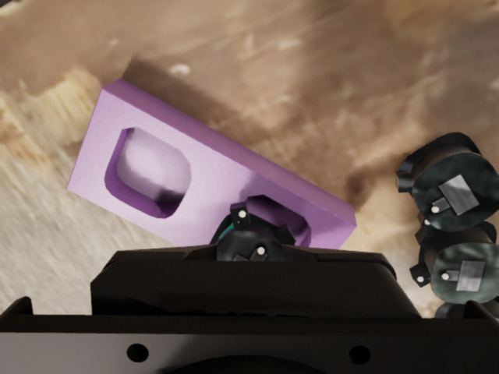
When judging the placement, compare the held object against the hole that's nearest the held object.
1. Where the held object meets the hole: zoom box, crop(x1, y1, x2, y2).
crop(160, 160, 340, 340)
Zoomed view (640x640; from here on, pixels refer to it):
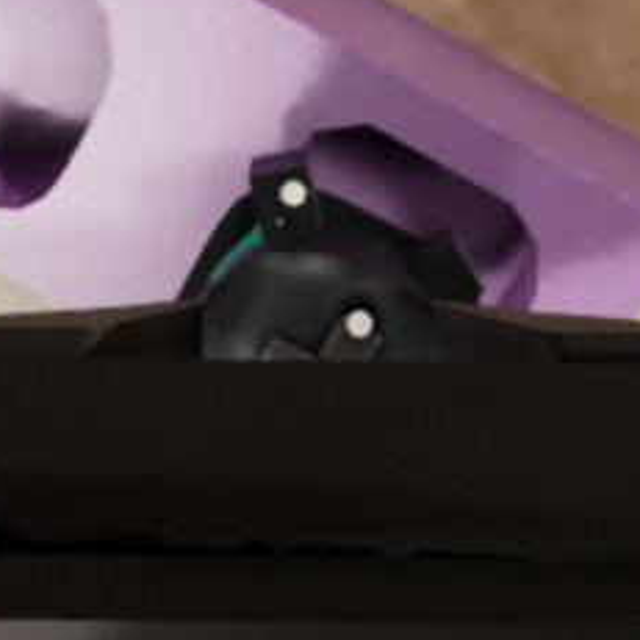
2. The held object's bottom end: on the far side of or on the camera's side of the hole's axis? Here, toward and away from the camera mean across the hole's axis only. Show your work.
Leading end at (324, 318), hole at (384, 281)
Gap along the axis ≈ 8.7 mm
Pushed straight in, it lands at (332, 280)
Its miss has a component of 9.0 px away from the camera
Scale that way ≈ 6.34 px/mm
Offset = 9.0 / 6.34 = 1.4 mm
Answer: far side
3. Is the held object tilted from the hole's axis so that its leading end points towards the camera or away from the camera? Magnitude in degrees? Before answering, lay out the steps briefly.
If it were straight, the held object would be seen about 35° from end-on
It's seen about 22° from end-on
Its rear end leans 35 - 22 = 13° towards the camera, so its leading end points away from the camera
Answer: 13° away
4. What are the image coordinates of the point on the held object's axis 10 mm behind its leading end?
(324, 349)
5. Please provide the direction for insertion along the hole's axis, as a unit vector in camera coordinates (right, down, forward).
[0.13, -0.43, 0.89]
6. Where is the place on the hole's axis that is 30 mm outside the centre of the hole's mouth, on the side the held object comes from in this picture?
(360, 425)
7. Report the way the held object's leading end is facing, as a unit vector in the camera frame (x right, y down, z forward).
[0.00, -0.24, 0.97]
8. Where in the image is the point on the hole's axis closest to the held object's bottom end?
(378, 319)
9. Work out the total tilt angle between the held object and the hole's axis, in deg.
14
